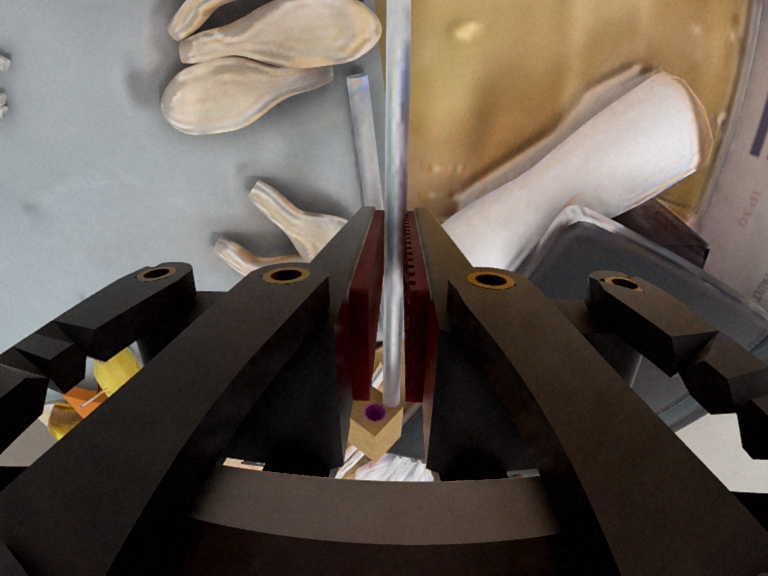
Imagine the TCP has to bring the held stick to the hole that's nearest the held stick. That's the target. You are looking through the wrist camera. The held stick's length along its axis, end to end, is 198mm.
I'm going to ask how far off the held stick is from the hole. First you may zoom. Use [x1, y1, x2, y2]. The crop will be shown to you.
[320, 330, 440, 450]
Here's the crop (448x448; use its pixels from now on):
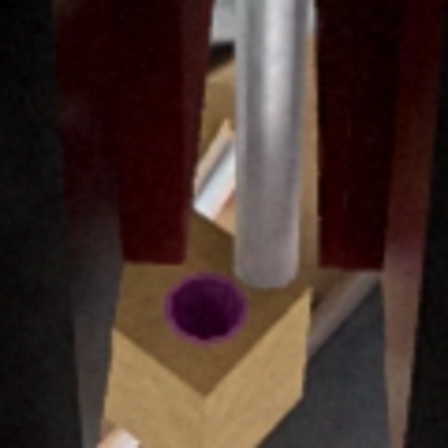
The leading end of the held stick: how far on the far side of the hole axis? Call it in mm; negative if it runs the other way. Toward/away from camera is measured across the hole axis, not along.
1.4
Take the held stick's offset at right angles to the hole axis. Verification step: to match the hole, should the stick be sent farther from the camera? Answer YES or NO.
NO
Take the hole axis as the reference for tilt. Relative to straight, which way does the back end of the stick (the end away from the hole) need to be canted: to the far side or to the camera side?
Camera side
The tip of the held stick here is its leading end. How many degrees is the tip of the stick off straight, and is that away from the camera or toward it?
15.4°, toward the camera
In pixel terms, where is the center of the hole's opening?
[205, 308]
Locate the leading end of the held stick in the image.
[265, 268]
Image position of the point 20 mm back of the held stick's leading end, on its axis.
[269, 125]
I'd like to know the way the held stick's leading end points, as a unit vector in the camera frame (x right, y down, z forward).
[-0.01, 0.89, 0.45]
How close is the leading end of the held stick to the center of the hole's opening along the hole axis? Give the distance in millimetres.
6.7 mm
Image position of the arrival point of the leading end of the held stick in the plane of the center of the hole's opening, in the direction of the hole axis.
[264, 297]
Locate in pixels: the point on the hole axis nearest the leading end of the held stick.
[205, 278]
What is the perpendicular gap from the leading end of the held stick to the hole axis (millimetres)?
6.7
